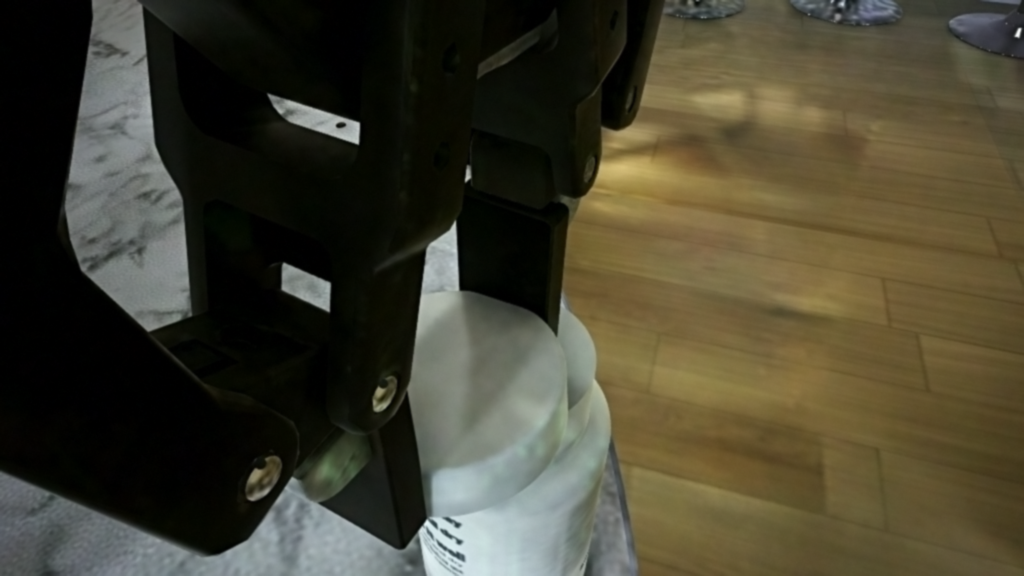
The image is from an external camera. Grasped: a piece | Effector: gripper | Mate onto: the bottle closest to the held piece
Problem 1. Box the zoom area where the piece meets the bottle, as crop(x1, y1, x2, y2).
crop(70, 6, 640, 576)
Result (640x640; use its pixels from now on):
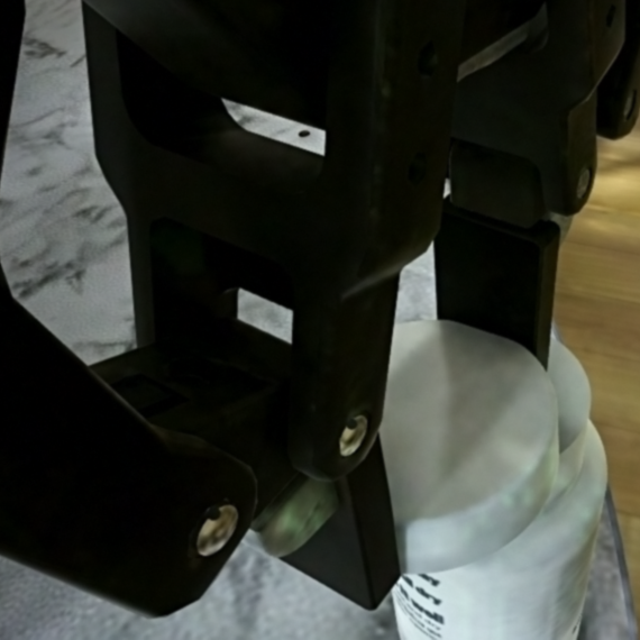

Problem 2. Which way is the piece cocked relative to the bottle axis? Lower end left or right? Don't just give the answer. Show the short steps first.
Lower end at (427, 456)
10 mm back along its center line: (420, 418)
If it were straight, that would be at (424, 420)
The difference has a component of 4.0 px left
At about 5.91 px/mm, that's 4.0 / 5.91 = 0.7 mm
Its top leans asin(0.7 / 10) = 4° that way, so its lower end points right
Answer: right

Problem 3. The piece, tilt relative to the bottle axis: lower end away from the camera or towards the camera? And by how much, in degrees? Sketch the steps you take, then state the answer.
If it were straight, the piece would be seen about 37° from end-on
It's seen about 40° from end-on
Its top leans 40 - 37 = 3° away from the camera, so its lower end points towards the camera
Answer: towards, 3°

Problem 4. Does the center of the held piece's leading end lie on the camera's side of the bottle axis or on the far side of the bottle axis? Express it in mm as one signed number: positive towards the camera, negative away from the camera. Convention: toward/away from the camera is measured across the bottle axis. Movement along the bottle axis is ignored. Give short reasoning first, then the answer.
Lower end at (427, 456), bottle at (489, 389)
Gap along the axis ≈ 2.6 mm
Pushed straight on, it lands at (428, 465)
Its miss has a component of 72.5 px towards the camera
Scale that way ≈ 4.13 px/mm
Offset = 72.5 / 4.13 = 17.6 mm
Answer: +17.6

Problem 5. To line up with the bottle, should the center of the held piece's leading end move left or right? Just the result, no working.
right

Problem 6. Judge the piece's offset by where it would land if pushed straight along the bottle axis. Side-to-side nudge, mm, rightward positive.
12.1 mm

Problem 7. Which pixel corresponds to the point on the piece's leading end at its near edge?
(426, 576)

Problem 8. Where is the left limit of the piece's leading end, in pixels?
(296, 468)

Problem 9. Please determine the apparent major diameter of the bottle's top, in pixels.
203 px

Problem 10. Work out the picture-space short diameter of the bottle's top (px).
153 px

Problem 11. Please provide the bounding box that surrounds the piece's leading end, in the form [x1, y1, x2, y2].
[295, 365, 559, 576]

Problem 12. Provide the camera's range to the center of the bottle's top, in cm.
14.8 cm

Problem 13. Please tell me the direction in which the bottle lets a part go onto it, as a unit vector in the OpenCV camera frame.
[-0.01, 0.73, 0.68]

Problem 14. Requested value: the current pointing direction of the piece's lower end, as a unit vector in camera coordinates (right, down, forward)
[0.06, 0.76, 0.64]

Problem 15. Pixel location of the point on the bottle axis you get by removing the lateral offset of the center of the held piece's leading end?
(489, 381)

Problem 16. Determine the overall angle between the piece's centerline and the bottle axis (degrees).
5°

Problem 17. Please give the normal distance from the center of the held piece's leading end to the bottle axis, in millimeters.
21.3 mm
